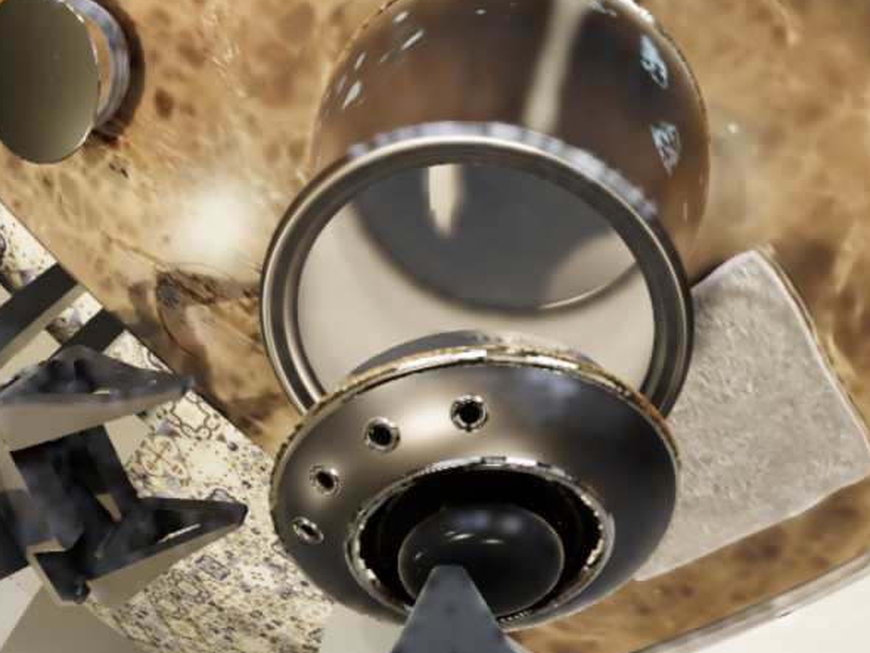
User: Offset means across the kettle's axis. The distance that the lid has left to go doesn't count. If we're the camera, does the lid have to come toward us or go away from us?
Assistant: toward us
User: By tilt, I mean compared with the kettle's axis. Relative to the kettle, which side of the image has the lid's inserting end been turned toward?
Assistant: Left
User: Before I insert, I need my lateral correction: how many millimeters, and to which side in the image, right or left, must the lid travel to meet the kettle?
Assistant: 6.2 mm, left
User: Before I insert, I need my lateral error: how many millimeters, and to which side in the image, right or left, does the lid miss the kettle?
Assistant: 6.2 mm, right
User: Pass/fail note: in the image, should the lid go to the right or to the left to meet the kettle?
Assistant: To the left
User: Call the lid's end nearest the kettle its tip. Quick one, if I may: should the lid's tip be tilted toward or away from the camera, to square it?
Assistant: Toward
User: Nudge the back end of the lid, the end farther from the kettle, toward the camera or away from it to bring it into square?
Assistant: Away from it
